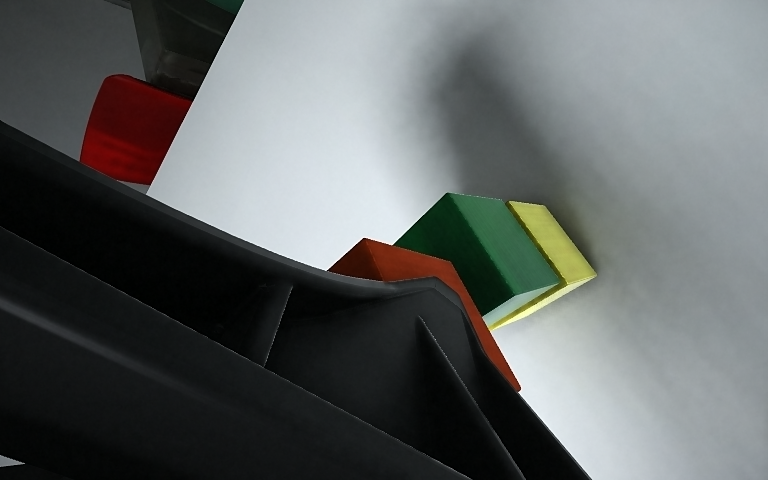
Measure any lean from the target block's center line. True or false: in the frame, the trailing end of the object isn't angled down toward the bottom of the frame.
True
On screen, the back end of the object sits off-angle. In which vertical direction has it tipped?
Up
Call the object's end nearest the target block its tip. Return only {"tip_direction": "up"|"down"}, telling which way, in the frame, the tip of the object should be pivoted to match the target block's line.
{"tip_direction": "up"}
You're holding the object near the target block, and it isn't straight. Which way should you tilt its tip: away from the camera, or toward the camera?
toward
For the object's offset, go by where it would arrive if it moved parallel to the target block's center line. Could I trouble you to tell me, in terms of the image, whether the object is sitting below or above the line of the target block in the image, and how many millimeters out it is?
Below, 29.2 mm
